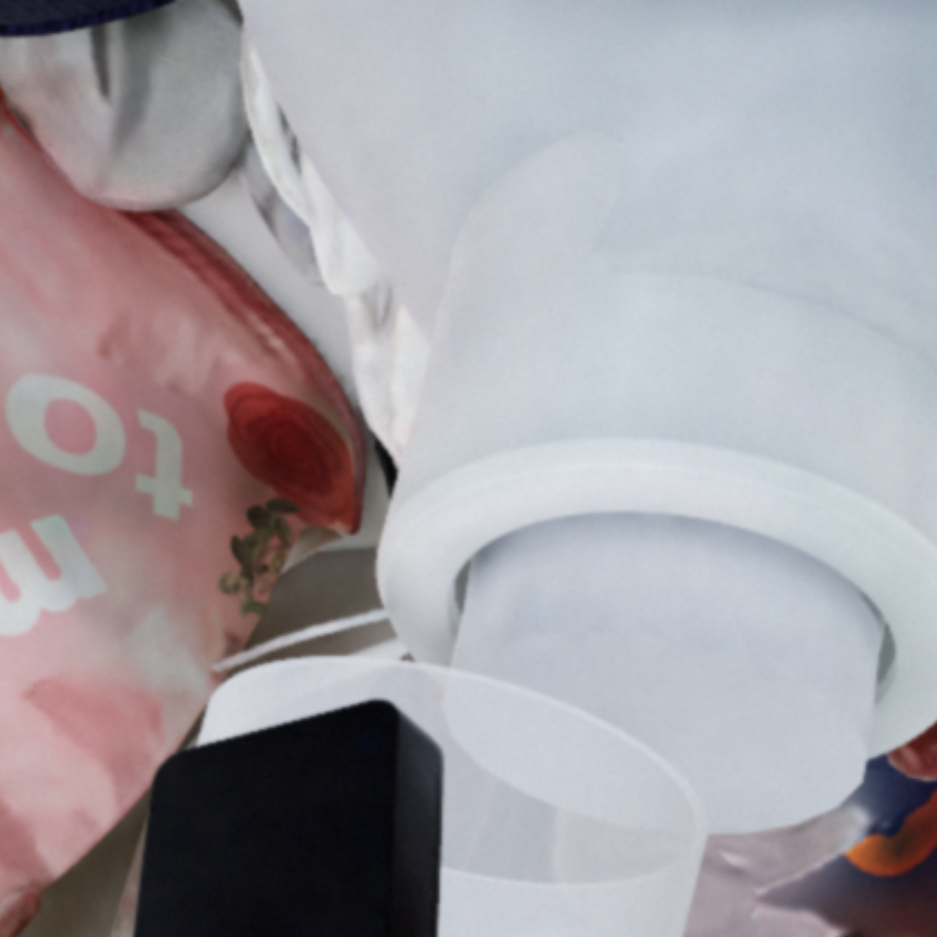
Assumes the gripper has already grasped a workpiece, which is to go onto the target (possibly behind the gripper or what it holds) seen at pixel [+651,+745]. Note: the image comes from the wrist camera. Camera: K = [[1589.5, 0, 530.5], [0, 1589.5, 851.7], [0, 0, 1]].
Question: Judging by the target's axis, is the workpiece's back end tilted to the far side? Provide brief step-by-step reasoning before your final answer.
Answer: If it were straight, the workpiece would be seen about 66° from end-on
It's seen about 68° from end-on
Its back end leans 68 - 66 = 2° to the far side, so its leading end points to the near side
So: Yes
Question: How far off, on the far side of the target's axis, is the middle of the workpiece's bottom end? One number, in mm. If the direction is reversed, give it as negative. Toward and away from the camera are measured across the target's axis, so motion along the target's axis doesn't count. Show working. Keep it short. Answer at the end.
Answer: Leading end at (456, 784), target at (651, 745)
Gap along the axis ≈ 9.2 mm
Pushed straight on, it lands at (475, 696)
Its miss has a component of 15.1 px to the near side
Scale that way ≈ 4.87 px/mm
Offset = 15.1 / 4.87 = 3.1 mm
So: -3.1
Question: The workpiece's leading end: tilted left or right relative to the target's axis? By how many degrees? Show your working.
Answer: Leading end at (456, 784)
10 mm back along its center line: (430, 886)
If it were straight, that would be at (434, 886)
The difference has a component of 4.2 px left
At about 11.33 px/mm, that's 4.2 / 11.33 = 0.4 mm
Its back end leans asin(0.4 / 10) = 2° that way, so its leading end points right
So: 2° right
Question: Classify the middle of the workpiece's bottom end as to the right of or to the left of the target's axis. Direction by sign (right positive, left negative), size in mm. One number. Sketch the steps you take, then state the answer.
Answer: Leading end at (456, 784), target at (651, 745)
Gap along the axis ≈ 9.2 mm
Pushed straight on, it lands at (475, 696)
Its miss has a component of 181.7 px left
Scale that way ≈ 10.69 px/mm
Offset = 181.7 / 10.69 = 17.0 mm
So: -17.0
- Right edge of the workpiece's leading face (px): (705, 841)
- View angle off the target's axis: 63°
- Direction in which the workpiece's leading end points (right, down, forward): [0.22, -0.91, 0.35]
